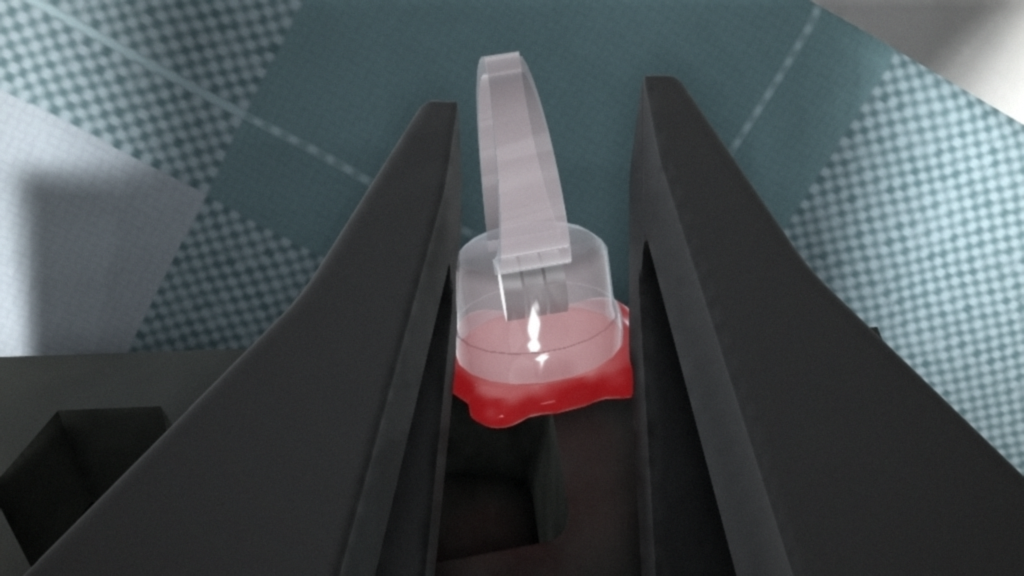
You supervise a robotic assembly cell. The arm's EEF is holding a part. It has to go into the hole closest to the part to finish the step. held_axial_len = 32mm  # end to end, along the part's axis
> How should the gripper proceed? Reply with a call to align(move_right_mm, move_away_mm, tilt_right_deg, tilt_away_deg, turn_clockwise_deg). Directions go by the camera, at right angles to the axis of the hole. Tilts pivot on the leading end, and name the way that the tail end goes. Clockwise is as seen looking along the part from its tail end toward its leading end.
align(-6.8, -4.6, 15, -25, 0)
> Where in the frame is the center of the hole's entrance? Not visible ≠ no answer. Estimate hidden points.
(463,464)
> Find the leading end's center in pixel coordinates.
(545,371)
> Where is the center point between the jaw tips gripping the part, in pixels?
(547,135)
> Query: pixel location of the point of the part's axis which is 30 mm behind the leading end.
(508,78)
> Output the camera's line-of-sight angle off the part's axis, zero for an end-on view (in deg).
62°
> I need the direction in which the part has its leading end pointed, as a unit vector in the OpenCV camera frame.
[0.12, 0.91, 0.40]
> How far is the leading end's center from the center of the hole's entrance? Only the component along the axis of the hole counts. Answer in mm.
12.4 mm
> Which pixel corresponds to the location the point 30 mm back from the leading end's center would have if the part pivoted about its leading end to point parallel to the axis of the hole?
(589,152)
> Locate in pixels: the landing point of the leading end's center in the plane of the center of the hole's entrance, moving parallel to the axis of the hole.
(531,438)
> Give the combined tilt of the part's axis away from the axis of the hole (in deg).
29°
